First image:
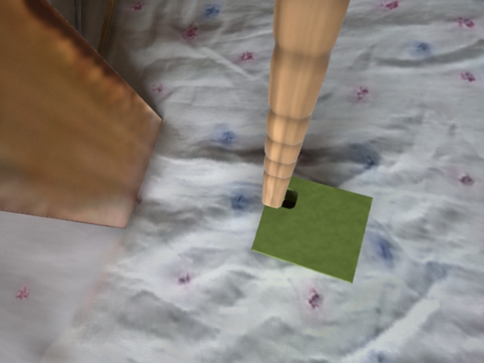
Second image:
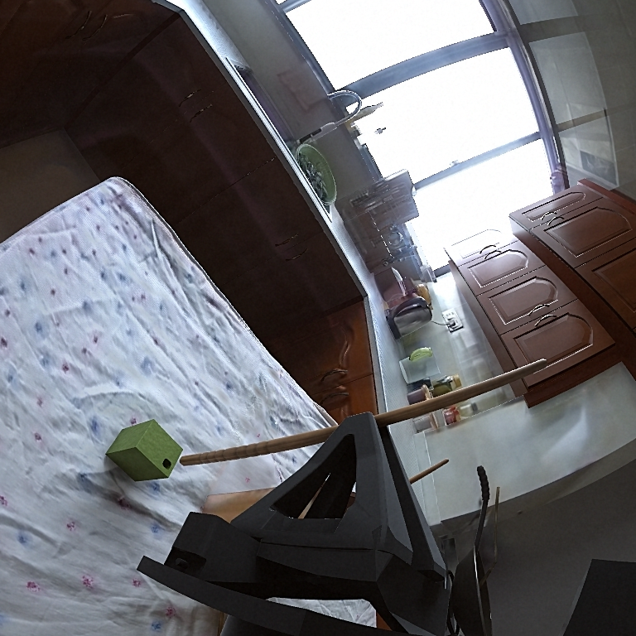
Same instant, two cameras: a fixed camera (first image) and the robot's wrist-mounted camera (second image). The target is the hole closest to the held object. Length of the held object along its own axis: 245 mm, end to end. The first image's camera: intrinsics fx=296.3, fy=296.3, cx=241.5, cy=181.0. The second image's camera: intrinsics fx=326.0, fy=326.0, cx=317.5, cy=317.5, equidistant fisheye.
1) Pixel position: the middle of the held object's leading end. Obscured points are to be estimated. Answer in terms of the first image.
(273, 197)
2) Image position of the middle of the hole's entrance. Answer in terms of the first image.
(286, 197)
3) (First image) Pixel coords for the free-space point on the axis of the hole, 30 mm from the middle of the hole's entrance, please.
(285, 179)
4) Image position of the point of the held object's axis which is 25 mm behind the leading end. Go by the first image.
(278, 170)
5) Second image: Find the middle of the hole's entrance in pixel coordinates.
(166, 463)
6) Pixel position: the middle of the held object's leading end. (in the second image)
(183, 461)
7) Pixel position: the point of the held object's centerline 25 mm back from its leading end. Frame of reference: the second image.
(201, 458)
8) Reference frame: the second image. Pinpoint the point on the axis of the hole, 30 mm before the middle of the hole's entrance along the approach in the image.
(190, 459)
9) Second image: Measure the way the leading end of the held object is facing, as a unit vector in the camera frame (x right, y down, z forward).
[-0.80, 0.38, 0.46]
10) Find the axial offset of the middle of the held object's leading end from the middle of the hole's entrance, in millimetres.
15.3
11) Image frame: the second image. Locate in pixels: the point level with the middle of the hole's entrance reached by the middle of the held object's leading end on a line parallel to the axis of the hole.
(171, 463)
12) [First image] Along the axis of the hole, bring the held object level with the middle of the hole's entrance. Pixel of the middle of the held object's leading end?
(275, 204)
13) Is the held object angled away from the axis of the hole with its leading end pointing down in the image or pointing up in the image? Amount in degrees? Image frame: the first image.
6° down
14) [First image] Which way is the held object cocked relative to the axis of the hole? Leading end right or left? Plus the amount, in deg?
7° left
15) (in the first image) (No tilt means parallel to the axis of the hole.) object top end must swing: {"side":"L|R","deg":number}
{"side":"L","deg":7}
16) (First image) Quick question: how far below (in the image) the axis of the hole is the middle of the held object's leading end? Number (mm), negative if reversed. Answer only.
2.4
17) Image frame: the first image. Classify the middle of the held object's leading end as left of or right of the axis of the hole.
Left
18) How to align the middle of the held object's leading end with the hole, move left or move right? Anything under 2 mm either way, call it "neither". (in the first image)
Right
